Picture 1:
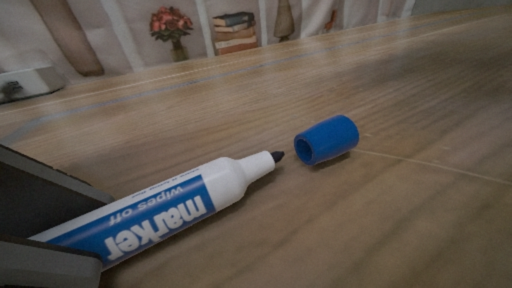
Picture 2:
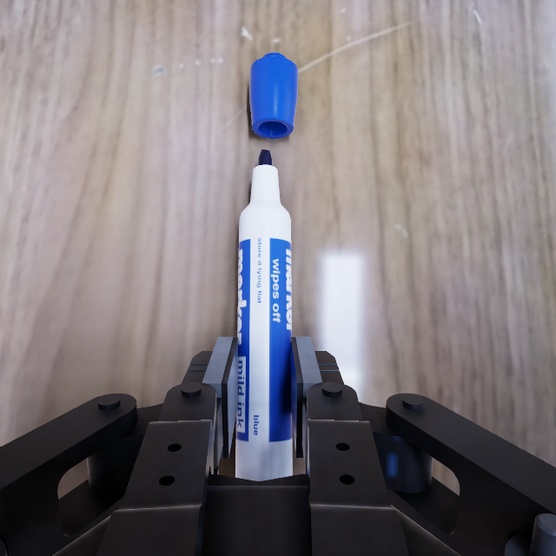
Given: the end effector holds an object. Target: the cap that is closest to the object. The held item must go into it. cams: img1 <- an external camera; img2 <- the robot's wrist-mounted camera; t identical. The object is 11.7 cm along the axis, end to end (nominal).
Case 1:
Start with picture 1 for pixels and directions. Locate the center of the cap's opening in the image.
[303, 150]
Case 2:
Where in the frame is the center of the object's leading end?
[285, 152]
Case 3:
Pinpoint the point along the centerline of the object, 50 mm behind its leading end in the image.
[170, 206]
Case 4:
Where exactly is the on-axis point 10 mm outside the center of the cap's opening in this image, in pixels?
[285, 158]
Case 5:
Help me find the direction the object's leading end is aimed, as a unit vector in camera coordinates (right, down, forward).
[0.87, -0.37, 0.32]
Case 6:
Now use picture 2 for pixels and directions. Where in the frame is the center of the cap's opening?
[272, 129]
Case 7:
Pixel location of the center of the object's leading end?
[263, 147]
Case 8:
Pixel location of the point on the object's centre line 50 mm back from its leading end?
[263, 283]
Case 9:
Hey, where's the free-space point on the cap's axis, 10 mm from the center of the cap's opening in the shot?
[272, 154]
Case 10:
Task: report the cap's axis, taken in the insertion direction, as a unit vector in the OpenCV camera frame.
[0.02, -0.98, 0.19]
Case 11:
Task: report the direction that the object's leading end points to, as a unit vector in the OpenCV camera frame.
[0.00, -0.98, 0.18]
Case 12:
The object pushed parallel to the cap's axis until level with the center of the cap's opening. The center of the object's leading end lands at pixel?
[264, 128]
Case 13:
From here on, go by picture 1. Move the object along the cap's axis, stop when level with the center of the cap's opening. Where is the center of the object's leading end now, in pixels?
[299, 146]
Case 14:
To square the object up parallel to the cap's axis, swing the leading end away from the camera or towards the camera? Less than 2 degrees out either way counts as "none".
none
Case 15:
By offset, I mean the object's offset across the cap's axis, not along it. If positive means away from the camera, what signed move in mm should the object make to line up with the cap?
-2.1 mm
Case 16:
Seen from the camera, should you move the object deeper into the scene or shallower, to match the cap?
Shallower
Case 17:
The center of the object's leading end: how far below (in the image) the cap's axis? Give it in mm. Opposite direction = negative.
-2.2
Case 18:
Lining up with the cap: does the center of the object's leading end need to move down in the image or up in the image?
down
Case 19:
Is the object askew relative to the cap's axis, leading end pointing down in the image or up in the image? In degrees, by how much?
up, 1 degree
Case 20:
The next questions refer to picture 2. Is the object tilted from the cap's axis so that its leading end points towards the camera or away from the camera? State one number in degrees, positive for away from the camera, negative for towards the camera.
-1
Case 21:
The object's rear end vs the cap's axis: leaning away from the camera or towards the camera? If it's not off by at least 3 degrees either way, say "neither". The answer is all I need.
neither
